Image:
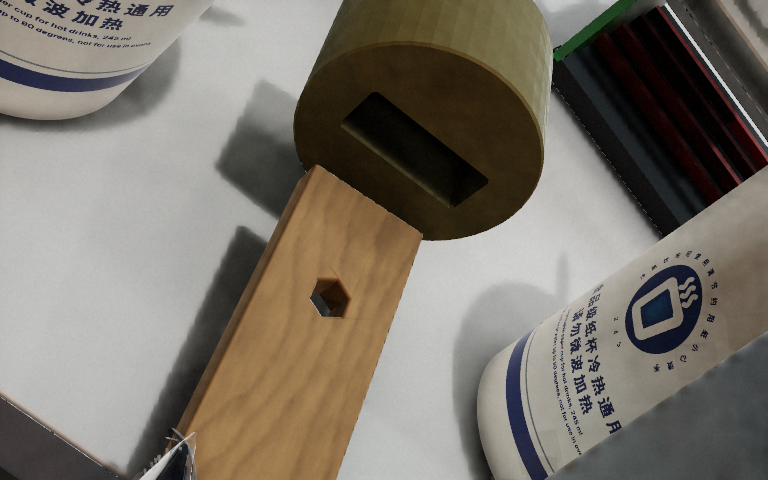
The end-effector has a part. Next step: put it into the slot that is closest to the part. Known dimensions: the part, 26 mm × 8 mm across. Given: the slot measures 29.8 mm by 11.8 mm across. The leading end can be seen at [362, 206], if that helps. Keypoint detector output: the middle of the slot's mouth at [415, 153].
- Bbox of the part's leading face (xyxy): [298, 161, 425, 248]
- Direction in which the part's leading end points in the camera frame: [0.30, -0.77, 0.57]
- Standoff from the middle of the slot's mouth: 8.3 mm
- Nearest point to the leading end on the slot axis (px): [407, 180]
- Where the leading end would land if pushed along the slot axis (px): [370, 179]
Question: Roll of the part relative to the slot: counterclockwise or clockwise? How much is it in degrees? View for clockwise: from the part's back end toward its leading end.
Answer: Counterclockwise, 4°
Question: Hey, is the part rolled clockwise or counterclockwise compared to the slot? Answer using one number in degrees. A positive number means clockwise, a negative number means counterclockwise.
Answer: -4
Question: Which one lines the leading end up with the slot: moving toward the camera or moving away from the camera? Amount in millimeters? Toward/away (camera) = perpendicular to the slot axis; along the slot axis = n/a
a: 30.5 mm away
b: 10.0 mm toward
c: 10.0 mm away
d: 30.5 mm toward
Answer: b
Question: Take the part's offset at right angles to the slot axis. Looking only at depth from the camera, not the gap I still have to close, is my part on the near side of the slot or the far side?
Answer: It's on the far side.
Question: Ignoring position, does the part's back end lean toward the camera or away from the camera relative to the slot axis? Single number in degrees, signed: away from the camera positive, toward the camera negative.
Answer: +8
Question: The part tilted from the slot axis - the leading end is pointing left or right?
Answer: Right
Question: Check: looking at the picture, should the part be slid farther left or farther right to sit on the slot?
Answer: Farther right
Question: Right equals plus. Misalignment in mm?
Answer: -7.1 mm
